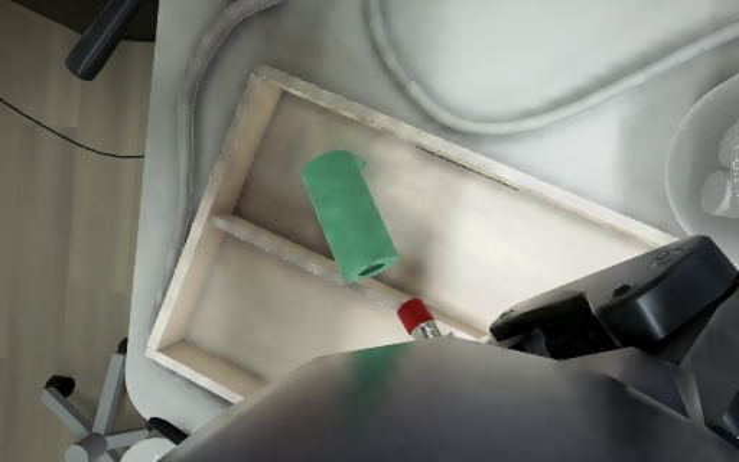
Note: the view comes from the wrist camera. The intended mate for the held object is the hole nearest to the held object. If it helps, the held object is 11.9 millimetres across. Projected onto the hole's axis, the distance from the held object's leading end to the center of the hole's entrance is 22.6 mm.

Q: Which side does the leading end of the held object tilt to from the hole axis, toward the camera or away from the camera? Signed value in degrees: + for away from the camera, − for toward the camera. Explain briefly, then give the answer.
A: If it were straight, the held object would be seen about 83° from end-on
It's seen about 69° from end-on
Its back end leans 83 - 69 = 14° toward the camera, so its leading end points away from the camera
Answer: 14
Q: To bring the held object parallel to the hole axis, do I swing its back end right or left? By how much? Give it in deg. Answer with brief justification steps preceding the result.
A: Leading end at [407, 304]
10 mm back along its center line: [420, 324]
If it were straight, that would be at [417, 327]
The difference has a component of 3.4 px right
At about 2.52 px/mm, that's 3.4 / 2.52 = 1.3 mm
Its back end leans asin(1.3 / 10) = 7° that way, so its leading end points left
Answer: Left, 7°
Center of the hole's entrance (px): [371, 269]
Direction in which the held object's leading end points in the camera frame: [-0.47, -0.72, 0.52]
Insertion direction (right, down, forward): [-0.38, -0.88, 0.29]
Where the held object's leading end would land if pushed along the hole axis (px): [385, 254]
